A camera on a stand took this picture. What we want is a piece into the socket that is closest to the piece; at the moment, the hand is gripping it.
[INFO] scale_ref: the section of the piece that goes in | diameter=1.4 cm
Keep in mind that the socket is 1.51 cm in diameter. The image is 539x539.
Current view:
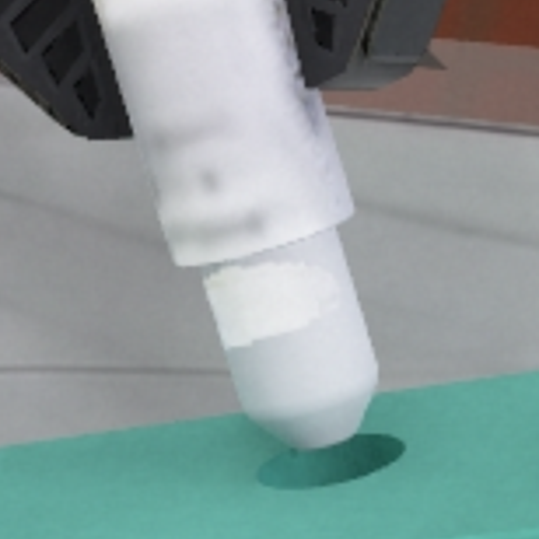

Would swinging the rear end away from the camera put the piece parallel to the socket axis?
No
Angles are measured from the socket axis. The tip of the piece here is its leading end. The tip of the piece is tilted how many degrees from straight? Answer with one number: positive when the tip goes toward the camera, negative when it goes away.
+7°
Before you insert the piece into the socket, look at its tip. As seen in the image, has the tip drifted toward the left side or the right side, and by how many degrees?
The right side, 4 degrees
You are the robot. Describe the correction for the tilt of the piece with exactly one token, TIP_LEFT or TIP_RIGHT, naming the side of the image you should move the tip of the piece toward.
TIP_LEFT
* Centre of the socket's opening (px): (330, 461)
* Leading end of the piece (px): (326, 441)
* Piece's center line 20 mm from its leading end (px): (268, 250)
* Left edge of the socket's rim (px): (255, 477)
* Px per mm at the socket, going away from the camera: 3.1
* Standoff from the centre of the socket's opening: 1.9 mm
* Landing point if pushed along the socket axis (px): (330, 460)
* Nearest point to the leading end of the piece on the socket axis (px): (326, 442)
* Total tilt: 8 deg
